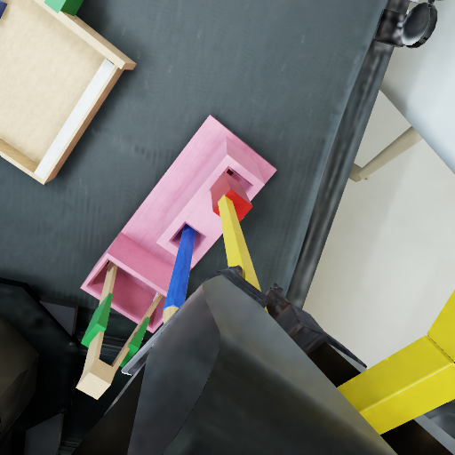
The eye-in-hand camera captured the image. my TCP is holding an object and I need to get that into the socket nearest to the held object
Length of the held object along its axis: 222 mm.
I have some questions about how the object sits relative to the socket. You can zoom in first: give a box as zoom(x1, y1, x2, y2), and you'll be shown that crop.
zoom(160, 130, 260, 230)
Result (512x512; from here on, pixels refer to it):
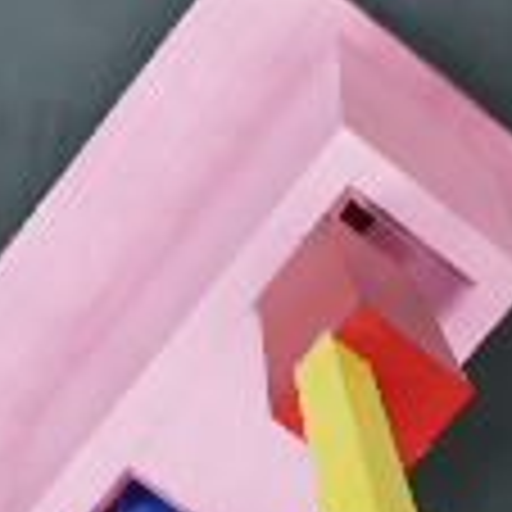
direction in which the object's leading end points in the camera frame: [-0.06, -0.29, 0.95]
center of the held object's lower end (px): [336, 289]
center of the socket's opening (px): [361, 297]
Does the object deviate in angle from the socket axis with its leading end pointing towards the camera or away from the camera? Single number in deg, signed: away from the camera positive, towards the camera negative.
4
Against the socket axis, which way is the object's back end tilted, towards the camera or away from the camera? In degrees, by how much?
4° towards
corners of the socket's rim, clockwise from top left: [349, 186], [474, 285], [373, 404], [249, 309]
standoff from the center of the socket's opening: 12.9 mm
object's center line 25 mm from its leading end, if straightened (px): [338, 346]
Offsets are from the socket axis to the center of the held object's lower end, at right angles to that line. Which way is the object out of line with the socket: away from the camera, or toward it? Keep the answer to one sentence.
It is out of line toward the camera.
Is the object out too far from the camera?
No
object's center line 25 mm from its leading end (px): [349, 330]
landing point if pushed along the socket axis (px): [335, 264]
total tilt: 5°
